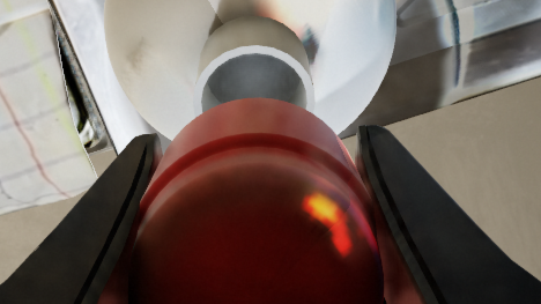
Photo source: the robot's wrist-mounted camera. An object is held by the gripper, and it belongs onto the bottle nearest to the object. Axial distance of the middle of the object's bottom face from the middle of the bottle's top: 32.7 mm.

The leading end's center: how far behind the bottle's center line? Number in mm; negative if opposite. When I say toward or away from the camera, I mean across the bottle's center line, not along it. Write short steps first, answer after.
Leading end at (256, 196), bottle at (254, 102)
Gap along the axis ≈ 32.7 mm
Pushed straight on, it lands at (254, 93)
Its miss has a component of 8.8 px toward the viewer
Scale that way ≈ 4.99 px/mm
Offset = 8.8 / 4.99 = 1.8 mm
Answer: -1.8
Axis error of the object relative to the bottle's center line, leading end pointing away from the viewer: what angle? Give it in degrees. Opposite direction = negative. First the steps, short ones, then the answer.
If it were straight, the object would be seen about 33° from end-on
It's seen about 18° from end-on
Its tail end leans 33 - 18 = 15° toward the viewer, so its leading end points away from the viewer
Answer: 15
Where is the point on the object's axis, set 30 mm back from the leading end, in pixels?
(256, 300)
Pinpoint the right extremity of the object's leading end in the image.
(357, 192)
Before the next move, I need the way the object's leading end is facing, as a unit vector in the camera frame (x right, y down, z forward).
[-0.04, -0.01, 1.00]
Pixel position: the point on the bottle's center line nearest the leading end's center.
(257, 207)
